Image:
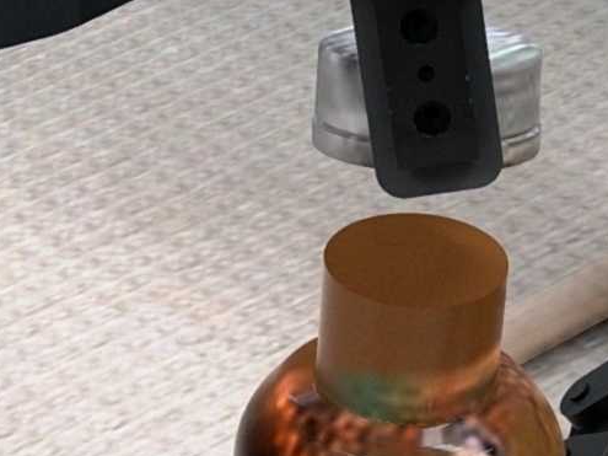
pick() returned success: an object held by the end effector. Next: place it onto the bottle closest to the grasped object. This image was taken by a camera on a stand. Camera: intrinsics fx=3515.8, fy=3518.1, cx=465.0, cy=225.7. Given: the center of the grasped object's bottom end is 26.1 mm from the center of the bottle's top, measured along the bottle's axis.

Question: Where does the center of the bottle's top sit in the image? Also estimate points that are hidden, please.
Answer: [416, 259]
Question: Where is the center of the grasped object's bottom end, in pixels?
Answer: [426, 145]
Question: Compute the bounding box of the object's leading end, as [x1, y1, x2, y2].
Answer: [311, 117, 540, 174]
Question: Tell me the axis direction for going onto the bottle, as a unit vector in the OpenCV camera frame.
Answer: [-0.06, 0.86, 0.50]
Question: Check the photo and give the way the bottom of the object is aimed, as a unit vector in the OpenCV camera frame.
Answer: [-0.04, 0.96, 0.27]
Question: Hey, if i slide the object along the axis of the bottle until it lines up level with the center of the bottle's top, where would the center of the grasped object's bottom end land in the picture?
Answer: [417, 270]
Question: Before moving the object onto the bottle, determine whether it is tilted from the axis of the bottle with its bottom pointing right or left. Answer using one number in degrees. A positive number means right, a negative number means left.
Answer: 2
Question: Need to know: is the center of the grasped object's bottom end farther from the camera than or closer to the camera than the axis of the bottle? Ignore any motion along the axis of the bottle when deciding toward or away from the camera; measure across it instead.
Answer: closer
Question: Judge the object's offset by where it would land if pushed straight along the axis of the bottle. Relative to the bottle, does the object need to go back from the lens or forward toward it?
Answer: Back from the lens, 4.0 mm.
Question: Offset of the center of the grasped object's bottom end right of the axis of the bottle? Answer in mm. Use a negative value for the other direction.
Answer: 0.4
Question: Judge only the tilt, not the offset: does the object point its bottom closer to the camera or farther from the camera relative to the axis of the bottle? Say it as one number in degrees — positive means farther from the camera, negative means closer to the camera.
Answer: -15
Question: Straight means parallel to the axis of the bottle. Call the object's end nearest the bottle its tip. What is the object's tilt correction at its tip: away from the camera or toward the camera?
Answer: The tip needs 15° away from the camera.
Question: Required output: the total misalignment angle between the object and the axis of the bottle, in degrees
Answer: 15°
